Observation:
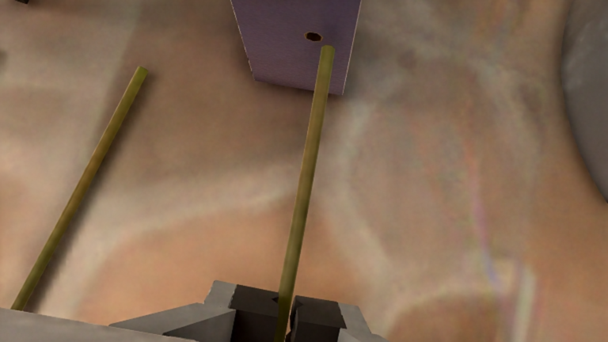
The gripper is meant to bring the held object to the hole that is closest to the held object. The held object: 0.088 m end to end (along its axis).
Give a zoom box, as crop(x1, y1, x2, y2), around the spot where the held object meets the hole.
crop(240, 0, 380, 140)
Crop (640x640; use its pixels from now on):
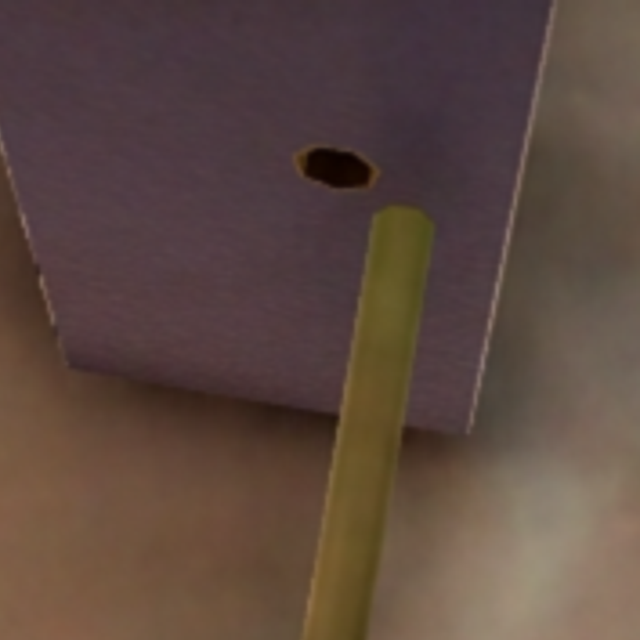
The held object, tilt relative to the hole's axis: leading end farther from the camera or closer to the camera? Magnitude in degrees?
farther, 5.2 degrees
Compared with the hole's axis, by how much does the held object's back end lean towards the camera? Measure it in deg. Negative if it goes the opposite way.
5.2
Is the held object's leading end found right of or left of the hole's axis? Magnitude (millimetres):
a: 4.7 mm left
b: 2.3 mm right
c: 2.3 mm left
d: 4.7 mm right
d
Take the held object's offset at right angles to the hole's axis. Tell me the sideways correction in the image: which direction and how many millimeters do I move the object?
Left, 4.7 mm
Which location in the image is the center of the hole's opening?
(335, 168)
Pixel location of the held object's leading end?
(404, 222)
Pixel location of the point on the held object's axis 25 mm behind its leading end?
(337, 595)
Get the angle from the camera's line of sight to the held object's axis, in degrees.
57.0 degrees
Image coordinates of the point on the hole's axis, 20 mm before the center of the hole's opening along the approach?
(276, 469)
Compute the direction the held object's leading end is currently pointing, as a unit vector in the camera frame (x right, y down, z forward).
[0.17, -0.94, 0.29]
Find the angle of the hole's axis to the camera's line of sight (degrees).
61.2 degrees
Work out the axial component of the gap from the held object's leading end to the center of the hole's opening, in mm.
2.9 mm
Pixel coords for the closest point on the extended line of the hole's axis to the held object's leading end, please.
(327, 211)
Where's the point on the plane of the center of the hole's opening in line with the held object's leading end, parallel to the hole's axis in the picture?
(412, 178)
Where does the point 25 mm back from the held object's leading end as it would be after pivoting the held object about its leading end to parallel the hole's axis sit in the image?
(331, 607)
